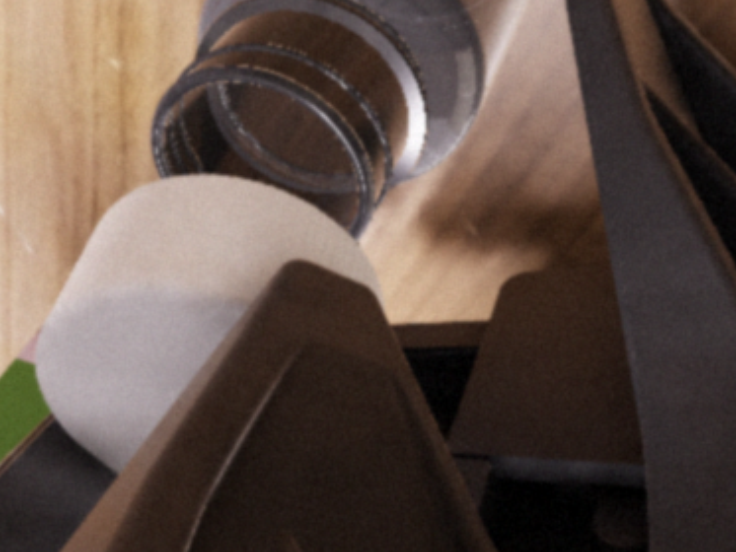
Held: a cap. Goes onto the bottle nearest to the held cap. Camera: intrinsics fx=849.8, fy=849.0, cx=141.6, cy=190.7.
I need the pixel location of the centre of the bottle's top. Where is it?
[253, 176]

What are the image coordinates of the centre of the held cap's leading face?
[229, 295]

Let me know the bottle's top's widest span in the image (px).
246 px

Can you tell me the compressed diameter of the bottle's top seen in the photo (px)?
173 px

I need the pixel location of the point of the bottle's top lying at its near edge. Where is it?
[305, 94]

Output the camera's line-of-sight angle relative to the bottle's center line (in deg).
45.4°

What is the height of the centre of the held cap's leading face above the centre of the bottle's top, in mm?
18 mm

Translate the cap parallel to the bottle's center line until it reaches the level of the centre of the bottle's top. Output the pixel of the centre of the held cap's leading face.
[285, 208]

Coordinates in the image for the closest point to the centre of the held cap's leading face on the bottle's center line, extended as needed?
[193, 259]

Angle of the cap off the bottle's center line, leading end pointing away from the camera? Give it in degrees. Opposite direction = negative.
7.9

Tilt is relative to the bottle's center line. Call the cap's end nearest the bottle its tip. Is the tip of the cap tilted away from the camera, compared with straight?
Yes

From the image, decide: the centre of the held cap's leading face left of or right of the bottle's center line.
Right

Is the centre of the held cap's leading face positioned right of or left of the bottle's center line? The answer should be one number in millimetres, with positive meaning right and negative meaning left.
6

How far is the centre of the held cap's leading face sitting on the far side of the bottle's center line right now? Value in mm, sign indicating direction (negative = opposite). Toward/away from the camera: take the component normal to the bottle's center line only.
2

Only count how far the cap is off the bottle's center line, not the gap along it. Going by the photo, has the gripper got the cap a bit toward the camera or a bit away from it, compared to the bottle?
A bit away from the camera, 2 mm.
